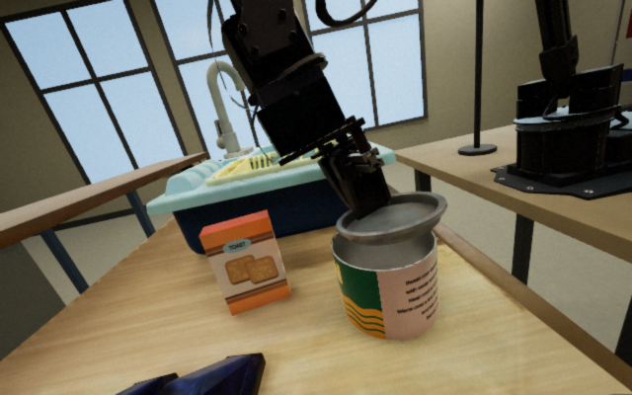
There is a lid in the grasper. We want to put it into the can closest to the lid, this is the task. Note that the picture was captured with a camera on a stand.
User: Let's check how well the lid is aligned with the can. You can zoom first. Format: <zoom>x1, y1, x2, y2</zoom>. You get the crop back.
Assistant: <zoom>290, 110, 500, 320</zoom>
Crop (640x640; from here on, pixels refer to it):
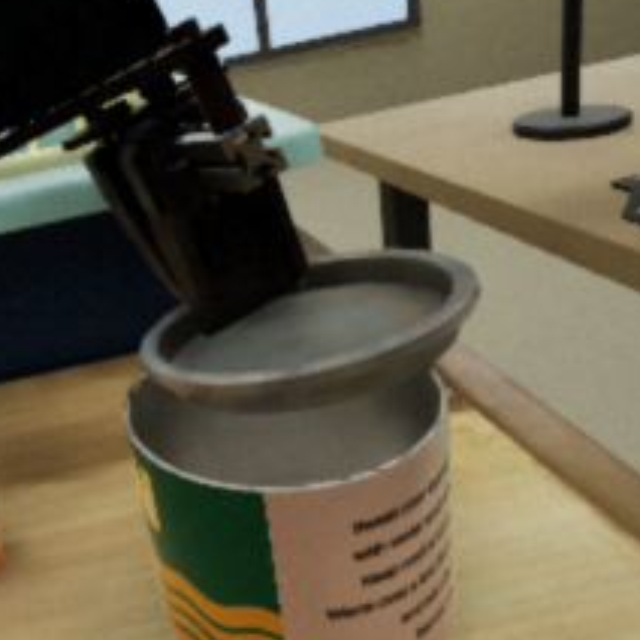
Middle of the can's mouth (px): (275, 392)
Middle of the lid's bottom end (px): (305, 345)
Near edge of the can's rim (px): (282, 487)
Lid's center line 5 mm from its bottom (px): (299, 323)
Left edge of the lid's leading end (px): (171, 374)
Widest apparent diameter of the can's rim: 310 px
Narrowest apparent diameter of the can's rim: 159 px
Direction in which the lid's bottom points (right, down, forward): [0.32, 0.93, 0.19]
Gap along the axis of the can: 8.2 mm
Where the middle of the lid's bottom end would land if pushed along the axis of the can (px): (309, 379)
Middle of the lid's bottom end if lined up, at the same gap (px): (270, 357)

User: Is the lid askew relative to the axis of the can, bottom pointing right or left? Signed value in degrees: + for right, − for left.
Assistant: 8

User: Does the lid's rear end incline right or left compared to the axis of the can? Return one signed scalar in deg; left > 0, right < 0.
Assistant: 8

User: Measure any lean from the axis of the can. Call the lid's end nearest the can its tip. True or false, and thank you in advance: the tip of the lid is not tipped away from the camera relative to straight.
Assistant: True

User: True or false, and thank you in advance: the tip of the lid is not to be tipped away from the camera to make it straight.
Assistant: False

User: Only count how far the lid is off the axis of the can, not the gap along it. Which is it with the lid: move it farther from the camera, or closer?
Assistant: Move it closer to the camera, 4.1 mm.
